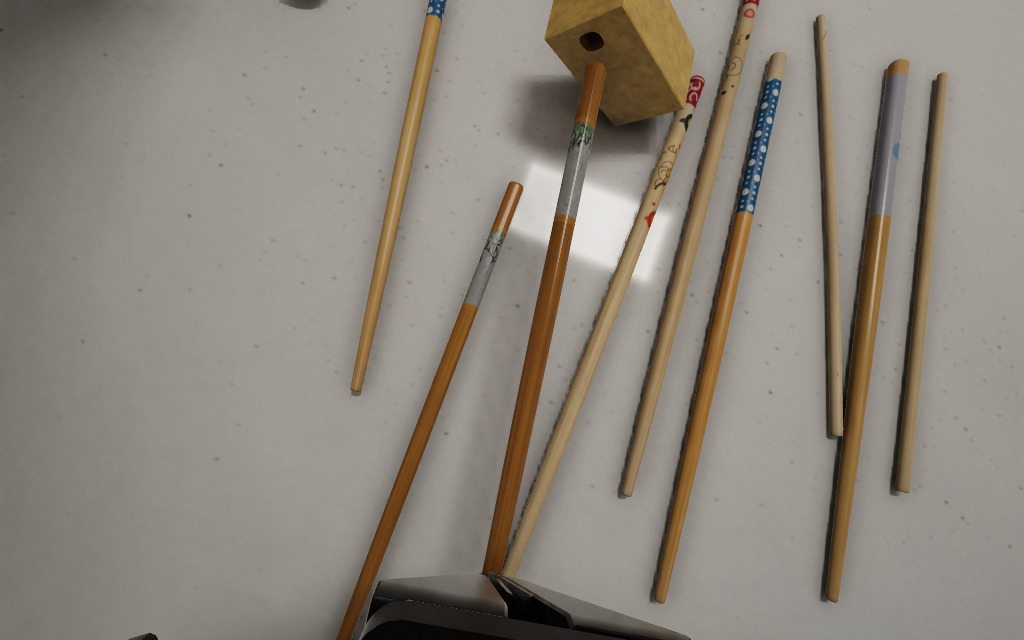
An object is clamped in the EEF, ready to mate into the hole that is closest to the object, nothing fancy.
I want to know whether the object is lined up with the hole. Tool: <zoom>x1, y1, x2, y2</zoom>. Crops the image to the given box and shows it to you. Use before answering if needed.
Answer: <zoom>520, 10, 670, 160</zoom>
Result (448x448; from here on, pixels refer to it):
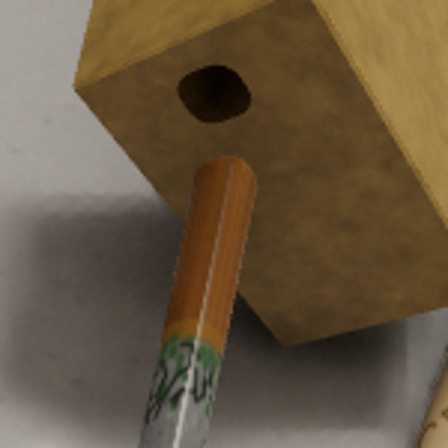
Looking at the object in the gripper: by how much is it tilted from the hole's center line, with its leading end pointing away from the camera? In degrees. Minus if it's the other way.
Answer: -1
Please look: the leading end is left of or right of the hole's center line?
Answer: right
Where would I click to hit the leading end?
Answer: (227,174)
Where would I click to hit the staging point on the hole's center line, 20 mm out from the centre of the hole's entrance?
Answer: (181,245)
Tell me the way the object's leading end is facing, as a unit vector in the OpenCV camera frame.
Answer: [0.21, -0.97, 0.13]
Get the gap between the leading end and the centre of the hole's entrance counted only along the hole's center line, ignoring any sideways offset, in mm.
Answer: 10.2
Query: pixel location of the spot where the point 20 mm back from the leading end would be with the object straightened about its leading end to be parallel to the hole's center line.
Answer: (194,327)
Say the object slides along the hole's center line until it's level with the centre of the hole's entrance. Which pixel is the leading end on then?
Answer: (244,97)
